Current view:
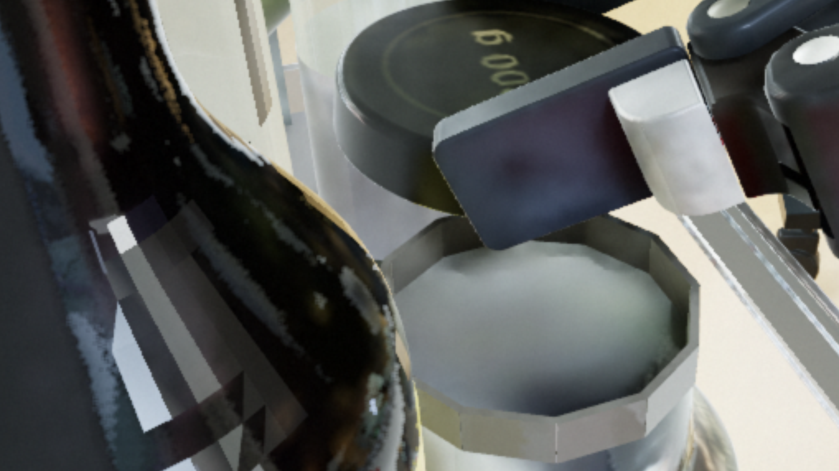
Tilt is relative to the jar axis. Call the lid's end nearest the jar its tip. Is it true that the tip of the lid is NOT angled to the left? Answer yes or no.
no
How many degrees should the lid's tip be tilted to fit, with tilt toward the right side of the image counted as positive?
6°
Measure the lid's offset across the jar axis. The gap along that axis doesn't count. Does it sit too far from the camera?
Yes.
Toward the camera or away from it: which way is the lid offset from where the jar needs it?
Away
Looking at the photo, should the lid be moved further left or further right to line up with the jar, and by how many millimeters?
Further right, 4 mm
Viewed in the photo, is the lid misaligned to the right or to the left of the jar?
Left
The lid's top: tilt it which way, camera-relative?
Toward the camera.
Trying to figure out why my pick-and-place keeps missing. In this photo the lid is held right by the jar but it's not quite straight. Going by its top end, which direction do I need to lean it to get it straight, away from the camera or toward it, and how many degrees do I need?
Toward the camera, 2°
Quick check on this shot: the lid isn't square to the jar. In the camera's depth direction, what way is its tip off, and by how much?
Toward the camera, 2°
